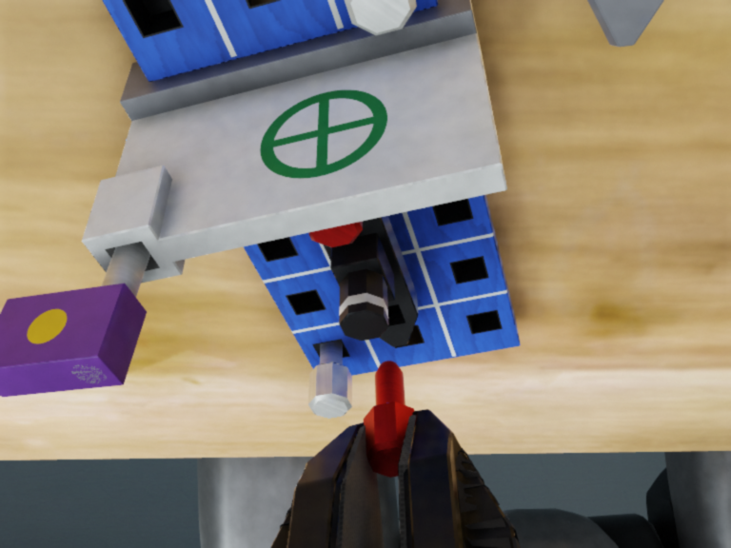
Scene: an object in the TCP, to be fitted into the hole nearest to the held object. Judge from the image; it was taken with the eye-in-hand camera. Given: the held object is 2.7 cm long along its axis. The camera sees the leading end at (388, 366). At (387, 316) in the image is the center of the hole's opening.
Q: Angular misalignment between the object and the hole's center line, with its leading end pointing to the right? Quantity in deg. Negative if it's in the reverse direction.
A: 0

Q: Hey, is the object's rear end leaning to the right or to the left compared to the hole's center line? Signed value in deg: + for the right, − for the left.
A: 0

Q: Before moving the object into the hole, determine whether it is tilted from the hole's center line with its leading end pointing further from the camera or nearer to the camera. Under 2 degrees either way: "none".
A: further

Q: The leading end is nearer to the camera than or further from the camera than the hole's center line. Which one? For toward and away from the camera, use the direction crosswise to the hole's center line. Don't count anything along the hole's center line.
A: nearer

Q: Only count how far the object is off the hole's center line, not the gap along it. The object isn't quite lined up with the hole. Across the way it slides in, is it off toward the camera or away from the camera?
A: toward

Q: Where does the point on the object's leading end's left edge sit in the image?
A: (377, 366)

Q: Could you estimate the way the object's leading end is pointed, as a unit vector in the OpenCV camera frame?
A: [-0.01, -0.63, 0.78]

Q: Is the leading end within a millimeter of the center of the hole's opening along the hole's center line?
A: no

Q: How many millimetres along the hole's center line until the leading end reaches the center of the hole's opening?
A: 21 mm

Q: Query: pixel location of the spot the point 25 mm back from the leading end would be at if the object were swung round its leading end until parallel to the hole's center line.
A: (392, 465)

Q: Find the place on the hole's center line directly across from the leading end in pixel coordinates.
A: (390, 386)

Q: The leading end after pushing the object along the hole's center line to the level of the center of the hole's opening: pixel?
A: (386, 295)
